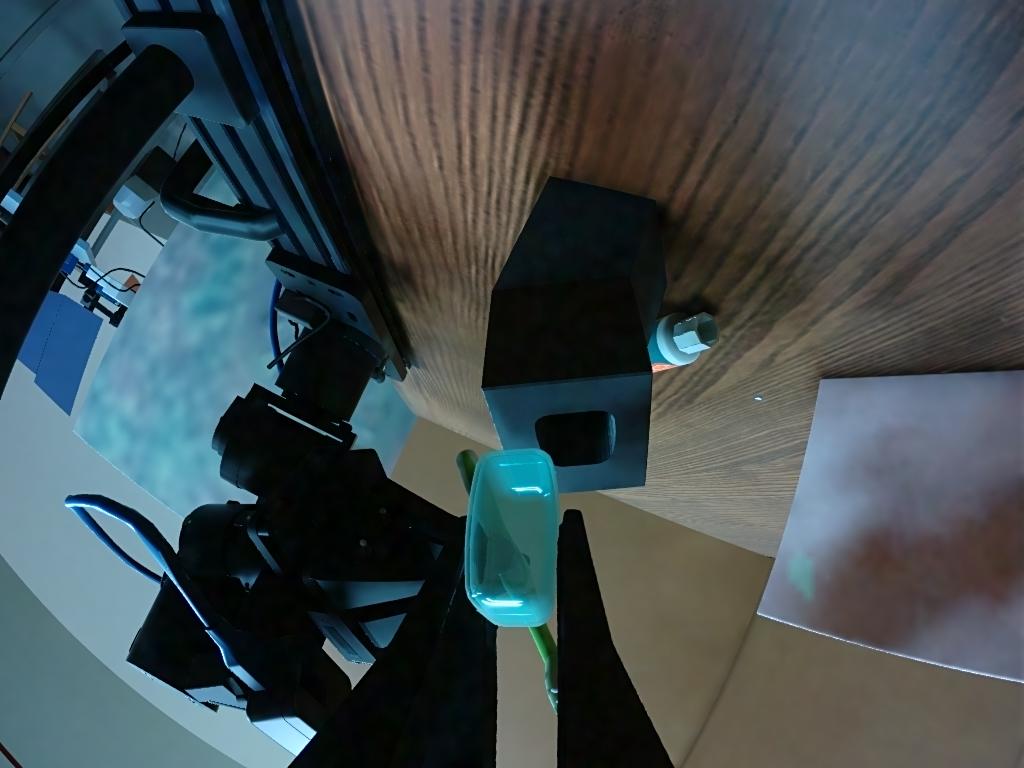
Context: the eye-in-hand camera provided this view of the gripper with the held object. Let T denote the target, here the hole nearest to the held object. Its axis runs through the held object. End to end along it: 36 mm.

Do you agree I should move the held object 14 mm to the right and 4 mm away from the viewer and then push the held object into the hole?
Yes. It's already straight, so go ahead.
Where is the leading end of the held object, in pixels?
(520, 470)
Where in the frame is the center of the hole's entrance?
(576, 441)
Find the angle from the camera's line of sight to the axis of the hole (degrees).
55
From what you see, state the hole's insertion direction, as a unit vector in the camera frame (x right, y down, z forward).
[0.04, -0.74, 0.67]
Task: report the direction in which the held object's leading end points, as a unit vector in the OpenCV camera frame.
[0.05, -0.72, 0.69]
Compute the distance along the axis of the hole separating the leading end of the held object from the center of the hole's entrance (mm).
11
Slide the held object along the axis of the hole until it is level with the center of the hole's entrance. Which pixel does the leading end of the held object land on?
(521, 432)
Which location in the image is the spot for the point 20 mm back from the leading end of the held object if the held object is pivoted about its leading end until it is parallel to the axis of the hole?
(518, 548)
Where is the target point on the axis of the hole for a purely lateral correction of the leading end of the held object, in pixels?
(578, 478)
